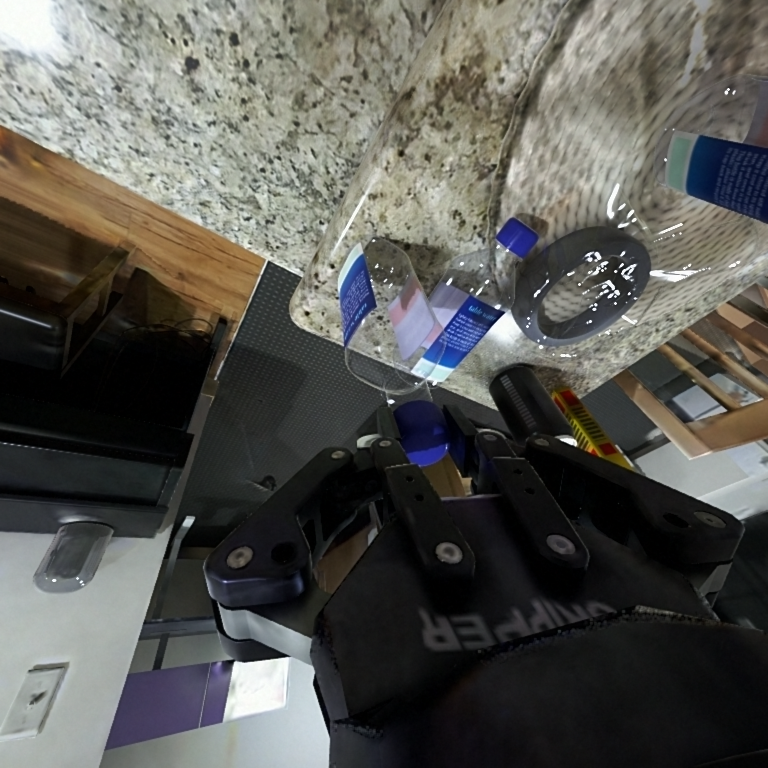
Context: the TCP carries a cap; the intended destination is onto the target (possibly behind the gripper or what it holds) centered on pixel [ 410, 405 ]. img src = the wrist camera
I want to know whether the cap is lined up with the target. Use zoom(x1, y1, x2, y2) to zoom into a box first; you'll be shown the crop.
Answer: zoom(330, 350, 460, 480)
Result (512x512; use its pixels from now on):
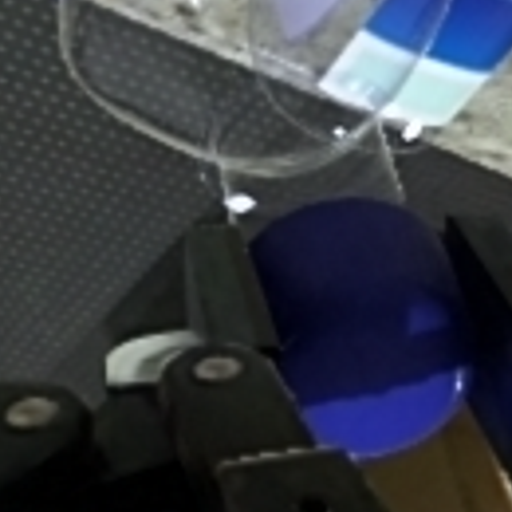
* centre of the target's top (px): (318, 217)
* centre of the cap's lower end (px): (337, 285)
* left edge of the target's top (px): (234, 240)
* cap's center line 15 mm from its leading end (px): (359, 361)
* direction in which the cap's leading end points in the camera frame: [-0.10, -0.55, 0.83]
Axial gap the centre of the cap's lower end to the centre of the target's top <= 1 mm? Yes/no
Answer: no
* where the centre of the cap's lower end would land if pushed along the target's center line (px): (318, 218)
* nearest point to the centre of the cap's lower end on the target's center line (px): (337, 284)
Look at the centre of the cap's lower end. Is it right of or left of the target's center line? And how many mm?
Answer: 0.1 mm left
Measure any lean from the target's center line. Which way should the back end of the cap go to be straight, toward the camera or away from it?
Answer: Away from the camera, by 13.3°.
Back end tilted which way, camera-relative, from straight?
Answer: Toward the camera.
